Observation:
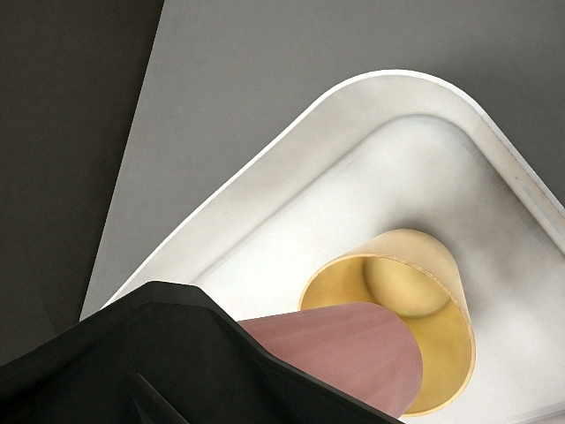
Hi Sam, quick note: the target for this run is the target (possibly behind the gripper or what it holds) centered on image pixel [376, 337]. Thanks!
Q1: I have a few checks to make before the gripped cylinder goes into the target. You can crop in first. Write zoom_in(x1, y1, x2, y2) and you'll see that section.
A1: zoom_in(250, 134, 540, 424)
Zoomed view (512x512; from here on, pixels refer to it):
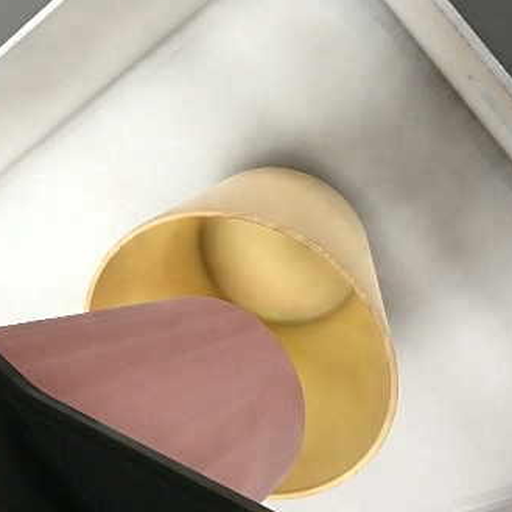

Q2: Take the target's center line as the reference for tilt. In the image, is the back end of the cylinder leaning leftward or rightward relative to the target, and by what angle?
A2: Leftward, 14°

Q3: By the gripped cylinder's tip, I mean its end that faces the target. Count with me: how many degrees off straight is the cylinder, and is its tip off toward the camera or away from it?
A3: 16 degrees, away from the camera.

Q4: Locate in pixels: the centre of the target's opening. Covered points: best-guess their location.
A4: (223, 359)

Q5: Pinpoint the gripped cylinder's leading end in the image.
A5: (204, 396)

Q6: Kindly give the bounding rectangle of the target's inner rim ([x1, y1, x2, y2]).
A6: [87, 216, 388, 495]

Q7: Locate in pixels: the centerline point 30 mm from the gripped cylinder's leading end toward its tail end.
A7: (143, 427)

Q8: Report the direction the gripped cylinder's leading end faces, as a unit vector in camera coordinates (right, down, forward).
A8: [0.56, 0.13, 0.82]

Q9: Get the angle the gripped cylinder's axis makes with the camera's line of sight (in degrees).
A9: 25 deg

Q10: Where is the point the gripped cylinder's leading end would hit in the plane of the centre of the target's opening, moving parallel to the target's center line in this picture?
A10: (223, 357)
